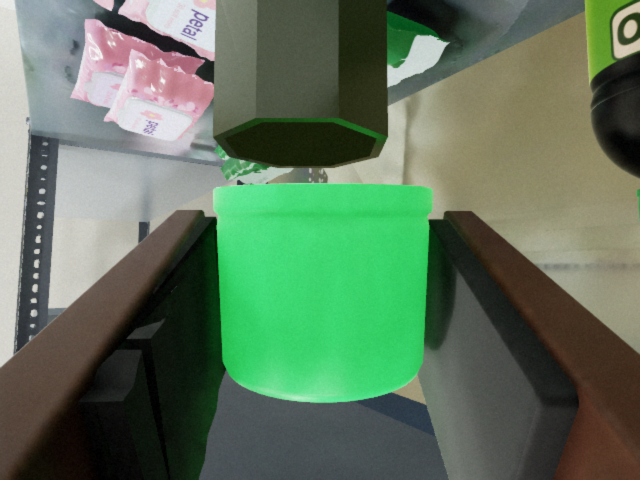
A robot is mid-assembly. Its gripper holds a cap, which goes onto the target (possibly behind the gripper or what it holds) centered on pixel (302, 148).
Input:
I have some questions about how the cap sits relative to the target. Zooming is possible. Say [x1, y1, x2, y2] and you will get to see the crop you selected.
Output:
[80, 80, 460, 460]
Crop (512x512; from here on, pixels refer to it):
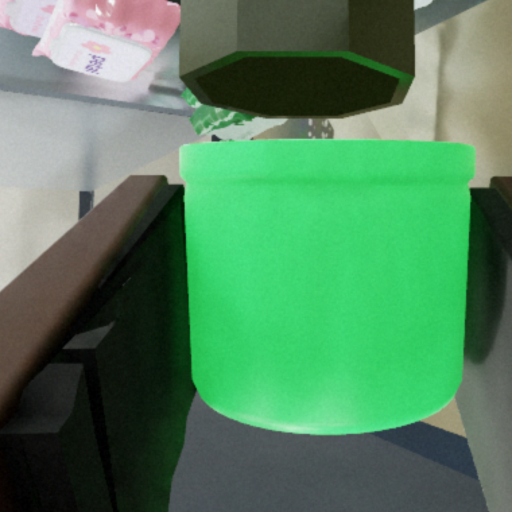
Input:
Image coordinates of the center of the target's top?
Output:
(300, 92)
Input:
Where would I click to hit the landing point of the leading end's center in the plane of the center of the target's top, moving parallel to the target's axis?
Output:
(327, 91)
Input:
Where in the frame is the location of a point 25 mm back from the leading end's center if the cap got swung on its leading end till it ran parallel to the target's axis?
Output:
(327, 389)
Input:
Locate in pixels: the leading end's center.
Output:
(327, 147)
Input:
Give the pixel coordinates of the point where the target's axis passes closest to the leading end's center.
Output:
(299, 147)
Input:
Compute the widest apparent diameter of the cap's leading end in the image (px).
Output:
297 px
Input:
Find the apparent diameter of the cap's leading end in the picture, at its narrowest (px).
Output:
15 px
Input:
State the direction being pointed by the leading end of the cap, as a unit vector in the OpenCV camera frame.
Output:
[0.00, -1.00, -0.08]
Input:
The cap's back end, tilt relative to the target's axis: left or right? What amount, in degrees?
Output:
0 degrees
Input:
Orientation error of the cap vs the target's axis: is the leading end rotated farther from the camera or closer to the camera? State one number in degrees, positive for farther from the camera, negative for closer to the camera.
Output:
-8
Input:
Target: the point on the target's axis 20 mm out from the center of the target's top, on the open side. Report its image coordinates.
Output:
(299, 281)
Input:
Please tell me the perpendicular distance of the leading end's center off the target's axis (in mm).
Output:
2.9 mm
